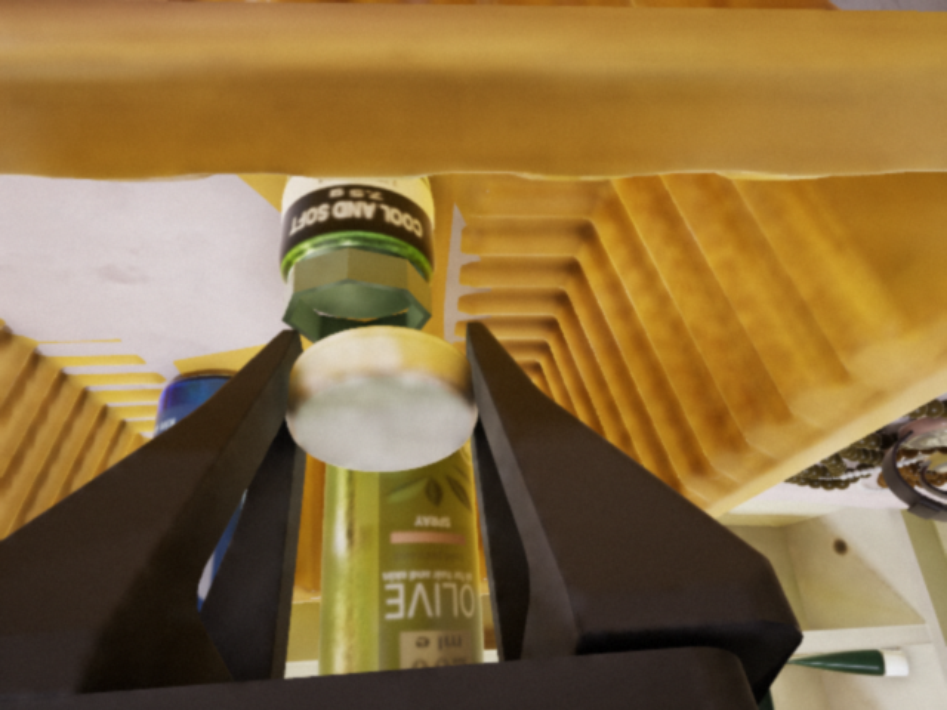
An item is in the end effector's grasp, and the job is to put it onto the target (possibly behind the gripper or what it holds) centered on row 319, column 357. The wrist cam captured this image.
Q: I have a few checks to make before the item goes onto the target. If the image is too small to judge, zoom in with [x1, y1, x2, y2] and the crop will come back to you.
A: [140, 150, 540, 550]
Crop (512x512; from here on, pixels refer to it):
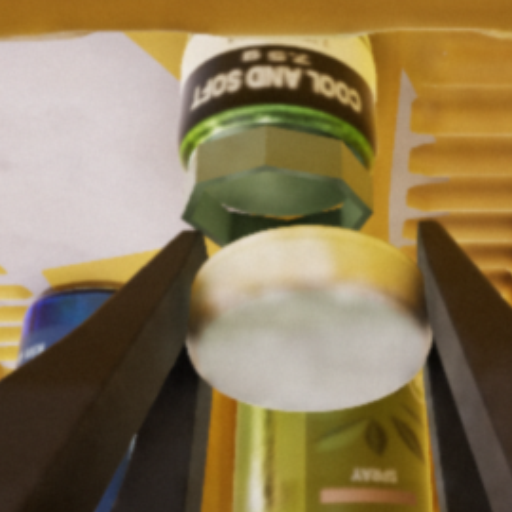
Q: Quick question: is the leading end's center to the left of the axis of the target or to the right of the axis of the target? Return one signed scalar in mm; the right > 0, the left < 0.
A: +4.8
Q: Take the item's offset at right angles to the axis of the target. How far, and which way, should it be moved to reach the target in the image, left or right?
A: 4.8 mm left
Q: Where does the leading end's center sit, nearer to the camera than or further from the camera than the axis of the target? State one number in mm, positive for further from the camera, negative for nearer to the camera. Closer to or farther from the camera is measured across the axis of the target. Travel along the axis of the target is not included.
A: +0.4
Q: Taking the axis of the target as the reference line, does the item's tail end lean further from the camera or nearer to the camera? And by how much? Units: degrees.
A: 14 degrees nearer
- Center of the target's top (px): (277, 216)
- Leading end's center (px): (311, 300)
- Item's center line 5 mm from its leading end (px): (311, 330)
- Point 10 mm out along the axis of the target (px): (276, 280)
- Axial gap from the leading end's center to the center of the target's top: 12.9 mm
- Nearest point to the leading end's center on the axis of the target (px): (276, 299)
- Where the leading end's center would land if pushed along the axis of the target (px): (311, 218)
